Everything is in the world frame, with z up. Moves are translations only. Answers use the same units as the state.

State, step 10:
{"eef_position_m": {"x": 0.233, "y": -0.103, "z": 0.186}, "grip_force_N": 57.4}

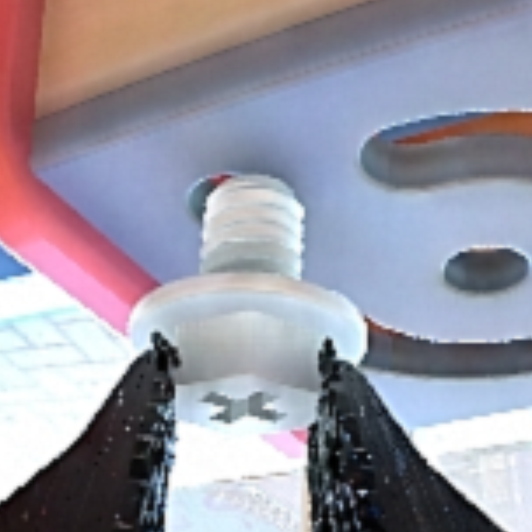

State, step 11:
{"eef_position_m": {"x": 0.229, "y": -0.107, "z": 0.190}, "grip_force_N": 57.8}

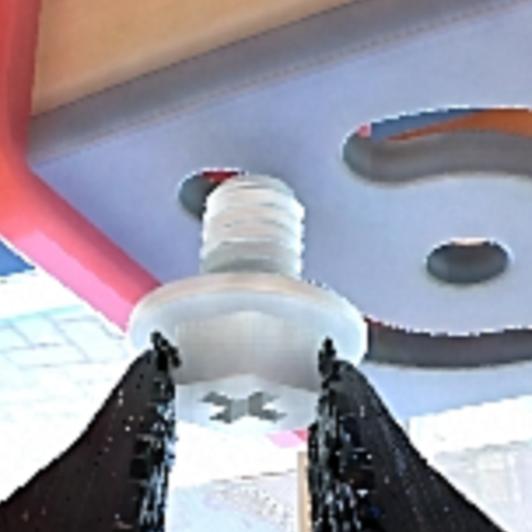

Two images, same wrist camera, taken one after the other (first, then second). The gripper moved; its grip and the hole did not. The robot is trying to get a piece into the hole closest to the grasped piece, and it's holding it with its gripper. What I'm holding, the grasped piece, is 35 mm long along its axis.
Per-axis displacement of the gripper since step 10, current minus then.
{"x": -0.004, "y": -0.004, "z": 0.004}
